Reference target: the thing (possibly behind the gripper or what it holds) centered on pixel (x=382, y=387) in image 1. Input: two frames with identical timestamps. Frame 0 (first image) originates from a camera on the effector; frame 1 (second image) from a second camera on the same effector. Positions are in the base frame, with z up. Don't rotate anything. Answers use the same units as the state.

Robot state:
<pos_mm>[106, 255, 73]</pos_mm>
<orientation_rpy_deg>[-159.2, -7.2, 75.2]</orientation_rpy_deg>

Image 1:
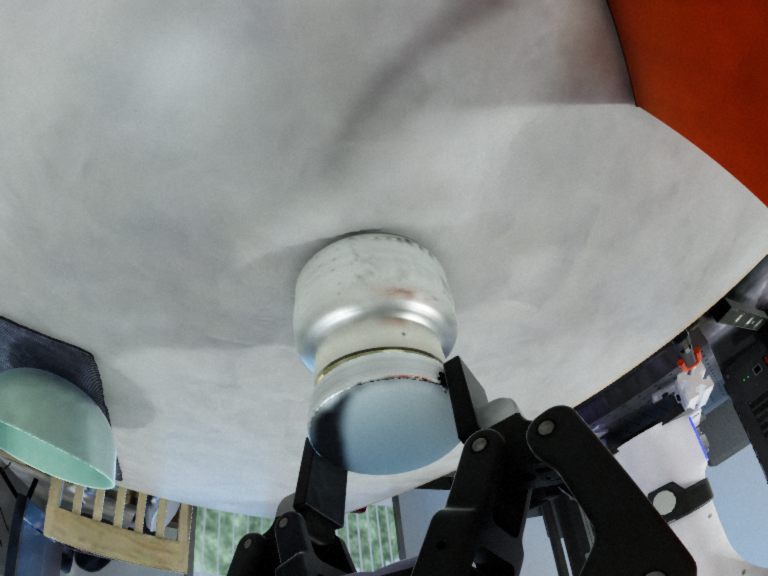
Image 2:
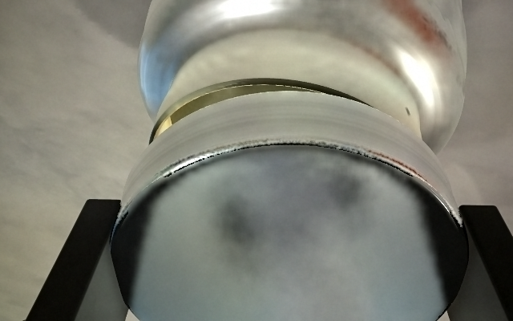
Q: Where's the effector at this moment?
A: [106, 255, 73]
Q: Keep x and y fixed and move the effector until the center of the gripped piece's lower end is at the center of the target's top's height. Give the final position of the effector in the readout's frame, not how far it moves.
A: [106, 255, 60]
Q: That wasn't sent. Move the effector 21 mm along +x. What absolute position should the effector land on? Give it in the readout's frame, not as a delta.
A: [127, 255, 73]
